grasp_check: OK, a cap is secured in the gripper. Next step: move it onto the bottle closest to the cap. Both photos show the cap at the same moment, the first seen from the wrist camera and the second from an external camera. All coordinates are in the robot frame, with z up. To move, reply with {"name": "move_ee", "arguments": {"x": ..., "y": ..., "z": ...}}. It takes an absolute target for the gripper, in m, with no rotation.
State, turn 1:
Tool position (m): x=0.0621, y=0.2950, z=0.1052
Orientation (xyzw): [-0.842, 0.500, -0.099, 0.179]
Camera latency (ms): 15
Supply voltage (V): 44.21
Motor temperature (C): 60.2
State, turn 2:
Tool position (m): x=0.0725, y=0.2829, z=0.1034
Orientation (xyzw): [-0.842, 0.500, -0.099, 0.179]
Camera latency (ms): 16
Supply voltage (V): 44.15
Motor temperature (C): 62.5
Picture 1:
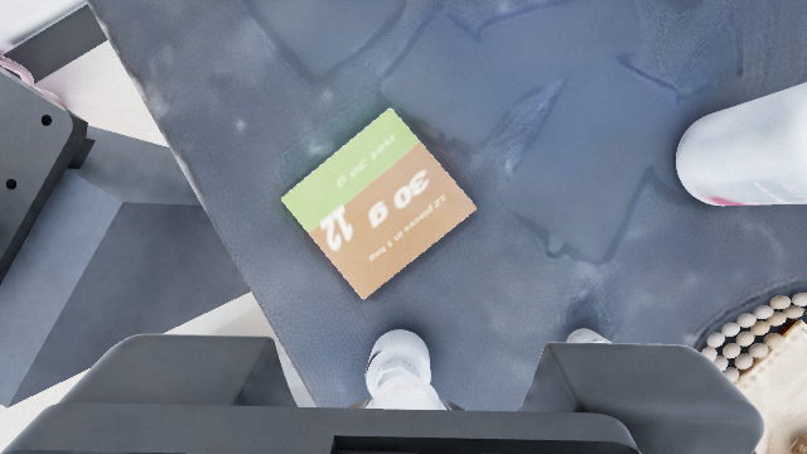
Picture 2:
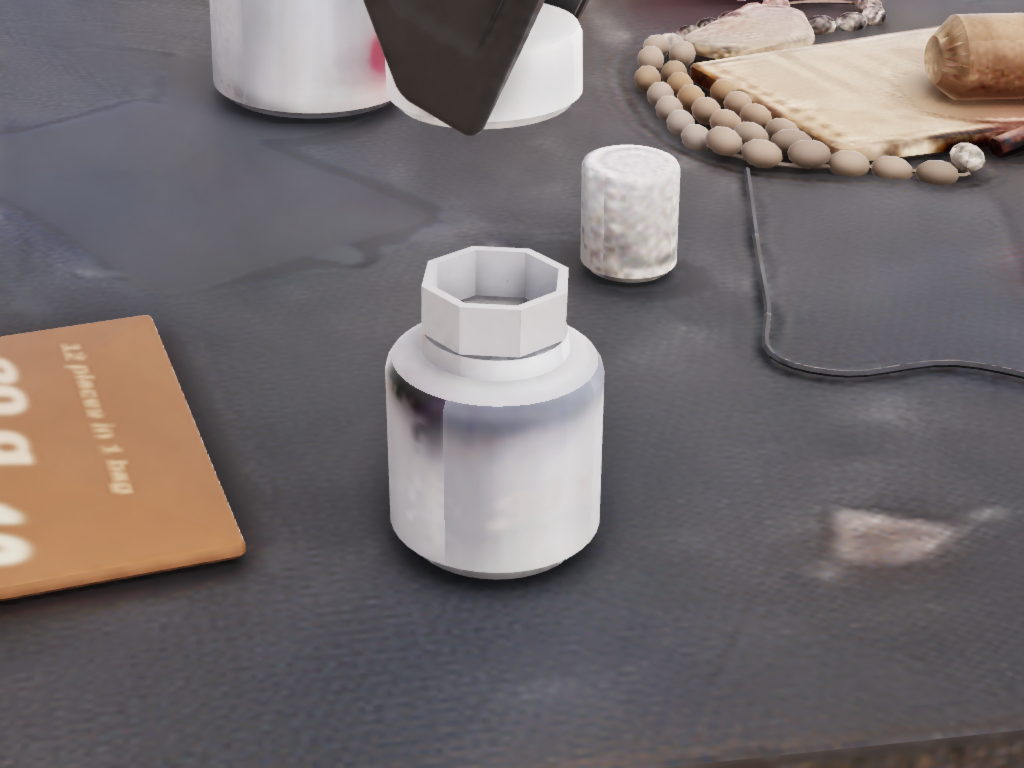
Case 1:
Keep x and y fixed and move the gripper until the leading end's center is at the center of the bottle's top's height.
{"name": "move_ee", "arguments": {"x": 0.0725, "y": 0.2829, "z": 0.0790}}

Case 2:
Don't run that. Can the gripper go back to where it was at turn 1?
{"name": "move_ee", "arguments": {"x": 0.0621, "y": 0.2950, "z": 0.1052}}

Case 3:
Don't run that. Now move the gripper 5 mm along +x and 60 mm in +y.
{"name": "move_ee", "arguments": {"x": 0.0775, "y": 0.3429, "z": 0.1034}}

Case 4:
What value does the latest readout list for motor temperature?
62.5 C
